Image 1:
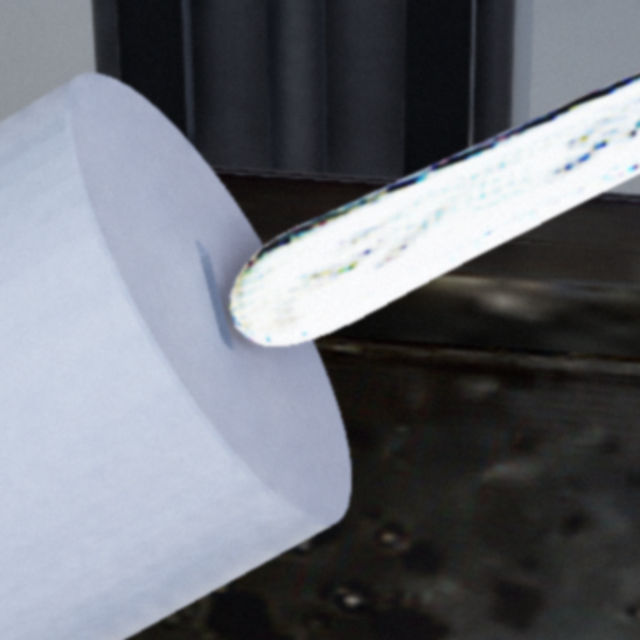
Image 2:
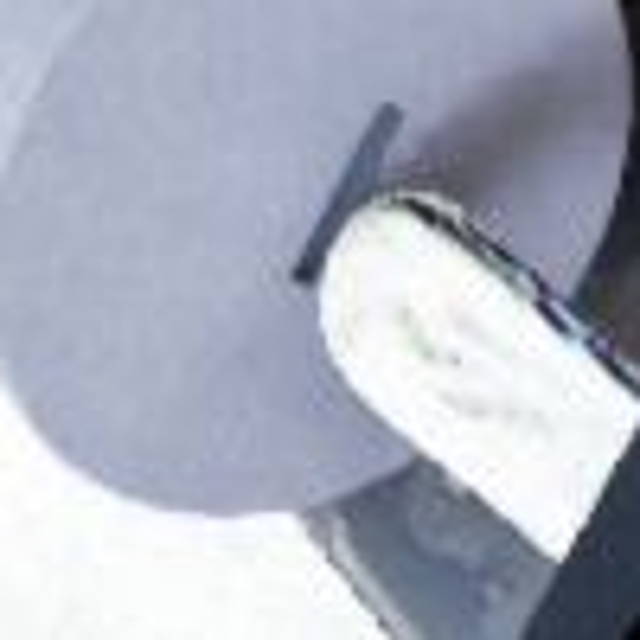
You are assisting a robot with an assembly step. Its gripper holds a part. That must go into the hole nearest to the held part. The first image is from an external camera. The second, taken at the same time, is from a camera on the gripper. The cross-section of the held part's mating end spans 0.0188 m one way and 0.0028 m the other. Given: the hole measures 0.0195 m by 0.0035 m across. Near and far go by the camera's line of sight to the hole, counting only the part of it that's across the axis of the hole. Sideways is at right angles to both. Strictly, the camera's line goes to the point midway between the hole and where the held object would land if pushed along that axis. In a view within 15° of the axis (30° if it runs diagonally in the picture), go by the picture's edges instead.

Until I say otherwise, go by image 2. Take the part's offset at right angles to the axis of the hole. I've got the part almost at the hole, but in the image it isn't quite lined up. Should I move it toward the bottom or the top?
top

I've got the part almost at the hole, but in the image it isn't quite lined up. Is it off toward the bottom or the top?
bottom

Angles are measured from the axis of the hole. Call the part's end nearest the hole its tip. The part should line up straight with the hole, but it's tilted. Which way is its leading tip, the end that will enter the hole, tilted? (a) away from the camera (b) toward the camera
b

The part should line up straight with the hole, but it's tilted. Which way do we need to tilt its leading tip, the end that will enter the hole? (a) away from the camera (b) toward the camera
a

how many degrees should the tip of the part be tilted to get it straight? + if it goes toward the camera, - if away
-5°
